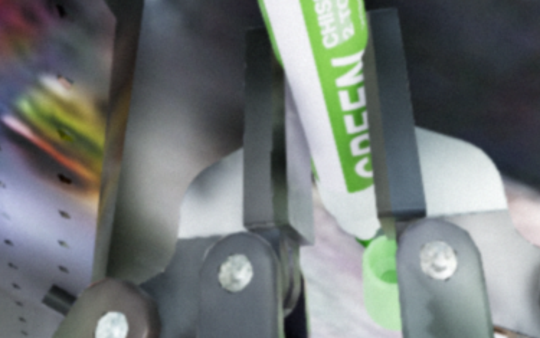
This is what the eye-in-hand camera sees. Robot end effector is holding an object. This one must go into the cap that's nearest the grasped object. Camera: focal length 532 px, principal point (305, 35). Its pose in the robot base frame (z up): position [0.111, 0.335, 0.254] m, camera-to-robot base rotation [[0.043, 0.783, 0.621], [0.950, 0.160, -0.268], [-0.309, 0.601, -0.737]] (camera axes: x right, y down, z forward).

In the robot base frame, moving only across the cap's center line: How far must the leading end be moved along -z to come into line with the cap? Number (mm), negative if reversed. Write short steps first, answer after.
Move right ≈ 6.9 mm, along [-0.08, 0.96, -0.26]
Move farther from the camera ≈ 2.8 mm, along [0.02, -0.26, -0.97]
z: 6.9 × -0.26 + 2.8 × -0.97 = -4.5 mm
Answer: 4.5
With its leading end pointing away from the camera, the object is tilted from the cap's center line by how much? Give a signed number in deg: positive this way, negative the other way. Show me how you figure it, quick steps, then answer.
If it were straight, the object would be seen about 32° from end-on
It's seen about 30° from end-on
Its rear end leans 32 - 30 = 2° closer to the camera, so its leading end points farther from the camera
Answer: 2
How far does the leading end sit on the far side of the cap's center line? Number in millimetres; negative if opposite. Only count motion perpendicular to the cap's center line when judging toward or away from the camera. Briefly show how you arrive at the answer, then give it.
Leading end at (365, 239), cap at (392, 261)
Gap along the axis ≈ 15.5 mm
Pushed straight in, it lands at (368, 270)
Its miss has a component of 9.3 px closer to the camera
Scale that way ≈ 3.35 px/mm
Offset = 9.3 / 3.35 = 2.8 mm
Answer: -2.8
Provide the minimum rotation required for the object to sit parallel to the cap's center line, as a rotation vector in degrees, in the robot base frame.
[0, -3, -4]
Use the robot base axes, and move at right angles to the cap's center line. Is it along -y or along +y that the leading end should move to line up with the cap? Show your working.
Move right ≈ 6.9 mm, along [-0.08, 0.96, -0.26]
Move farther from the camera ≈ 2.8 mm, along [0.02, -0.26, -0.97]
y: 6.9 × 0.96 + 2.8 × -0.26 = 5.9 mm
Answer: +y
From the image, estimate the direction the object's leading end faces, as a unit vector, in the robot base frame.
[0.99, 0.14, -0.05]
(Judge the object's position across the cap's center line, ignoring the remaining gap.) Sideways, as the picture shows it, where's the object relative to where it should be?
Too far left
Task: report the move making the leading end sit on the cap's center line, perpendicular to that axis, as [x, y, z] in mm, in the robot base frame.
[-0.5, 5.9, -4.5]
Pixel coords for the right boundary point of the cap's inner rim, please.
(416, 260)
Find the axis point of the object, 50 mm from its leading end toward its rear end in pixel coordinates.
(335, 112)
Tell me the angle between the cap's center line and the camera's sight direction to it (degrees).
30 degrees
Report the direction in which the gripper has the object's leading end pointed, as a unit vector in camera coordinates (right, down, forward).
[0.20, 0.76, 0.61]
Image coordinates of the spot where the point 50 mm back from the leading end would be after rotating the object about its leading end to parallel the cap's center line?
(353, 105)
